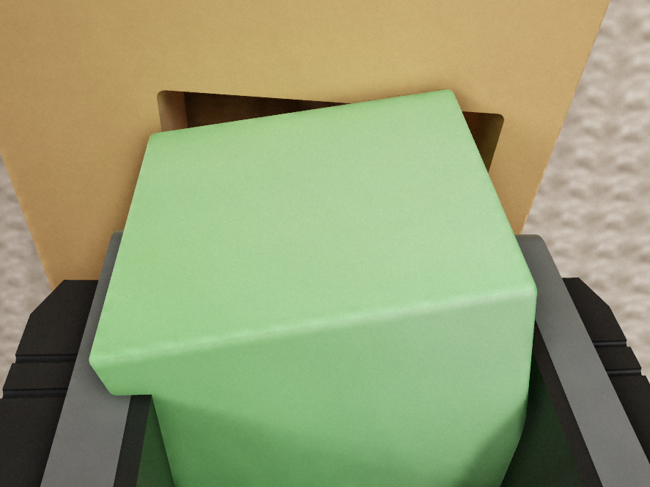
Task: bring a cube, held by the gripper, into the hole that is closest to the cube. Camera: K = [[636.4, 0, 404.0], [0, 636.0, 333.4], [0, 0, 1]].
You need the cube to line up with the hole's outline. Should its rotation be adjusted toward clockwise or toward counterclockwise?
It should be adjusted toward clockwise.
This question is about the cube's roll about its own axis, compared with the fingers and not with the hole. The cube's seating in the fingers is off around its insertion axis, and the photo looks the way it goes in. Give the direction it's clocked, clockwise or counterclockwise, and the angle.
counterclockwise, 12°
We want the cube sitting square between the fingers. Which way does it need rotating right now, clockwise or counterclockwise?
It needs rotating clockwise, by 12°.
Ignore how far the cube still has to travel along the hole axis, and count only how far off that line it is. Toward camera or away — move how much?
2.3 mm away from the camera.
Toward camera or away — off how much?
2.3 mm toward the camera.
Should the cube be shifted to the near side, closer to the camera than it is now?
No
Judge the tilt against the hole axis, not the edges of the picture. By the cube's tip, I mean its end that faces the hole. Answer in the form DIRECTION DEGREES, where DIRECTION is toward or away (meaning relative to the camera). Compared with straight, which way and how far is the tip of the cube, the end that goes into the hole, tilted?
away 4
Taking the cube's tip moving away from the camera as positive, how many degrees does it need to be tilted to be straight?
-4°
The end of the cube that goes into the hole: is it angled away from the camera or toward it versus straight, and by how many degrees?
Away from the camera, 4°
